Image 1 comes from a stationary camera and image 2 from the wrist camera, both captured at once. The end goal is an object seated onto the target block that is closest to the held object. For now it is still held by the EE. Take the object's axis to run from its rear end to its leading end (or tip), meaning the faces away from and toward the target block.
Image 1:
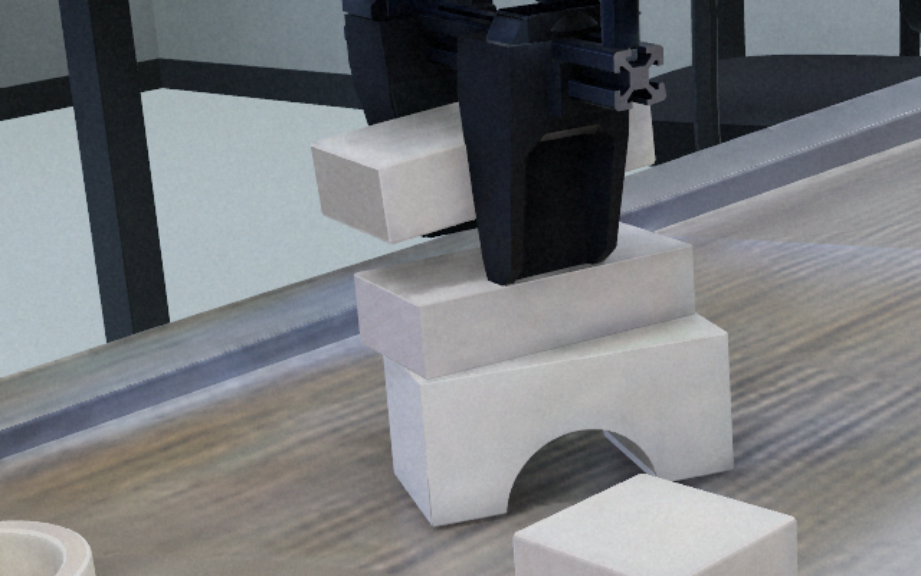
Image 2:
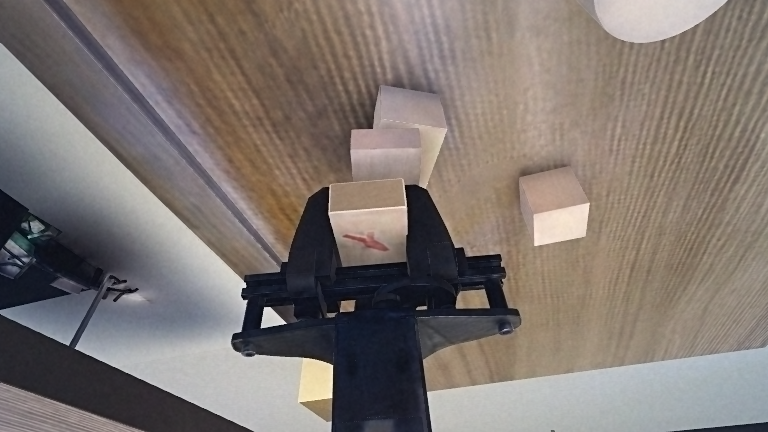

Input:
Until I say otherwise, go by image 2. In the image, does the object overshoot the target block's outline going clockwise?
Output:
No.
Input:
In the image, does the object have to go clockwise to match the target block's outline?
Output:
Yes.
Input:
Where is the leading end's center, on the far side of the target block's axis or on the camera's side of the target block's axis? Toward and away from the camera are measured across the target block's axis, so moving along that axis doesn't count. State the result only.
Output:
far side
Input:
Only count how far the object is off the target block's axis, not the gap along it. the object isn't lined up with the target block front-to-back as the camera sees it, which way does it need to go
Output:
forward, toward the camera
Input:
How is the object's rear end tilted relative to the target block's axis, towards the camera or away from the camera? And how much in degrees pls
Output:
away, 4 degrees
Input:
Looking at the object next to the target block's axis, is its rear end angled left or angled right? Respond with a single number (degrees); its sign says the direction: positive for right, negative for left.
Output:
+2
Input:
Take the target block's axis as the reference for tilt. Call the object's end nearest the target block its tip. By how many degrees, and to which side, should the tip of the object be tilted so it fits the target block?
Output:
2° to the right
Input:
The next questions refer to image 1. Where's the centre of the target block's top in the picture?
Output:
(523,258)
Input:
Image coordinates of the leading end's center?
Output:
(490,190)
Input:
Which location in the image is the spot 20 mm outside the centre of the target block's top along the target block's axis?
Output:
(516,158)
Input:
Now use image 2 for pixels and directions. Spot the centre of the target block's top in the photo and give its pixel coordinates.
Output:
(386,201)
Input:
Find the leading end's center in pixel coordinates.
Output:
(372,227)
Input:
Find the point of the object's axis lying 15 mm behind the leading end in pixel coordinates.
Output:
(374,255)
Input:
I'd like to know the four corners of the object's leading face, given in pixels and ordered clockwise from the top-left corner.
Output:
(329,183), (403,177), (406,261), (349,265)
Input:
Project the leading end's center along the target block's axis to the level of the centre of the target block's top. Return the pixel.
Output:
(372,206)
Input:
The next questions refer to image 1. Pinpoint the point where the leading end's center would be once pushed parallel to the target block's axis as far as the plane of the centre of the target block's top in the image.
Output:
(494,254)
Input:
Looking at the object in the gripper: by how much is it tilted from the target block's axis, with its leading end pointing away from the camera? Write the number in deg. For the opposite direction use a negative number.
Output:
+4
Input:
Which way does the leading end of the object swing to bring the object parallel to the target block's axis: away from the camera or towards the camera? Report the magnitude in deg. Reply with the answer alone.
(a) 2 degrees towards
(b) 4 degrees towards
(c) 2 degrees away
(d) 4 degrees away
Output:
b
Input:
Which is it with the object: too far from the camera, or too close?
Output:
Too far from the camera, 4.4 mm.
